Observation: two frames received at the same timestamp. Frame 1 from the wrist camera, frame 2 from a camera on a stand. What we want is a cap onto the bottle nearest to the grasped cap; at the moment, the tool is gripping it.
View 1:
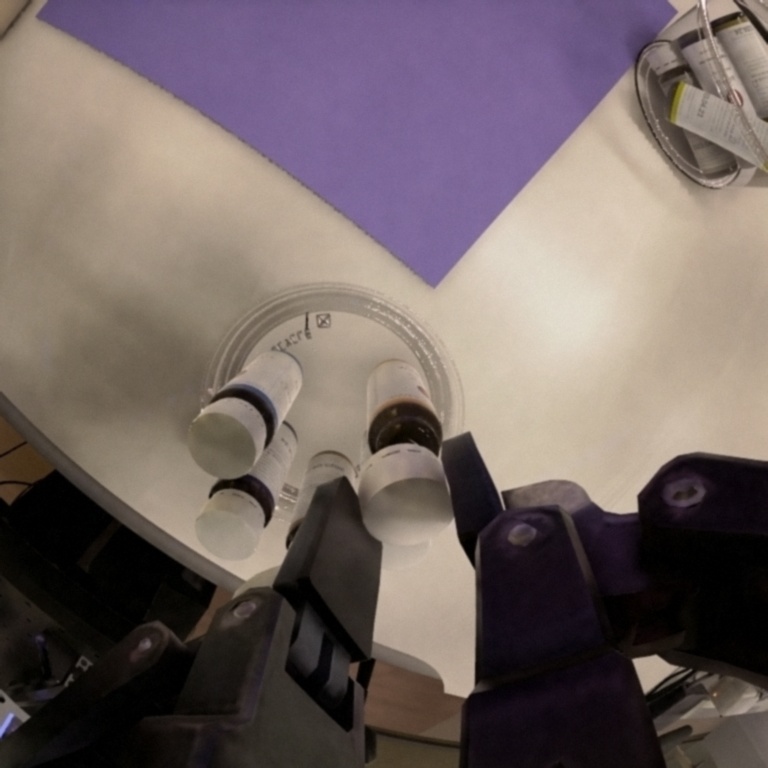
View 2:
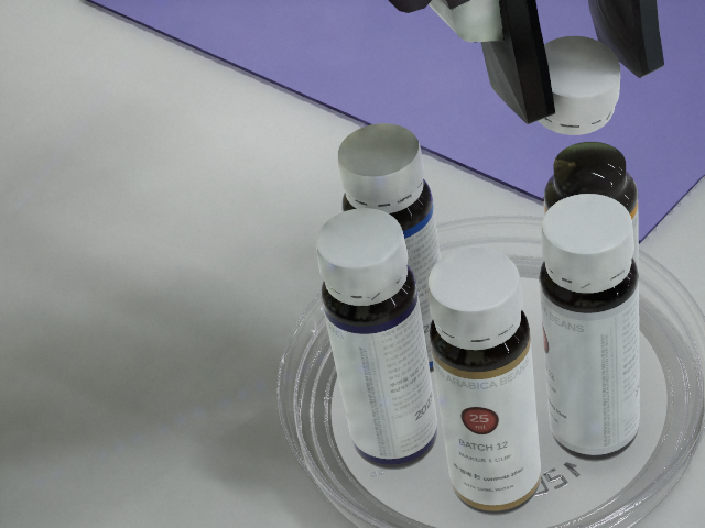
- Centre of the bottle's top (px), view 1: x=408, y=452
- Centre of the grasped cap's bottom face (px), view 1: x=401, y=477
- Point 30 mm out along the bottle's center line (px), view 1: x=420, y=511
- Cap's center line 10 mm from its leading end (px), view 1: x=408, y=504
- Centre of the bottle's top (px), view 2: x=589, y=164
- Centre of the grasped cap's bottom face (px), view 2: x=572, y=104
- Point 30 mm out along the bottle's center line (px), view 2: x=586, y=70
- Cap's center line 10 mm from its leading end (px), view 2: x=575, y=76
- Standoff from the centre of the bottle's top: 18 mm
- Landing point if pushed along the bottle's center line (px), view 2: x=574, y=160
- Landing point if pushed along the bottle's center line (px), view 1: x=396, y=445

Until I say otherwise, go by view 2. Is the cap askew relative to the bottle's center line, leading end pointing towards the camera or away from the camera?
Away

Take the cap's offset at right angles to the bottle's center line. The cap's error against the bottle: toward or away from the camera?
Away

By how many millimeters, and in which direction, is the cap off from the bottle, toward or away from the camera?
2 mm away from the camera

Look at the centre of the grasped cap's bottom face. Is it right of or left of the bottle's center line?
Left

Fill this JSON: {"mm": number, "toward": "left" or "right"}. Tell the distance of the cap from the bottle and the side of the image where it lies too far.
{"mm": 4, "toward": "left"}

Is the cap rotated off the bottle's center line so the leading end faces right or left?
Left

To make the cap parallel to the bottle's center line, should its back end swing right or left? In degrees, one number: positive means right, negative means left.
-6

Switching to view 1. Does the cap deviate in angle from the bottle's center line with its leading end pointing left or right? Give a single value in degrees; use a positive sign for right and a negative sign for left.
-4

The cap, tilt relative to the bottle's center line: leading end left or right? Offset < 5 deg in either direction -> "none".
none
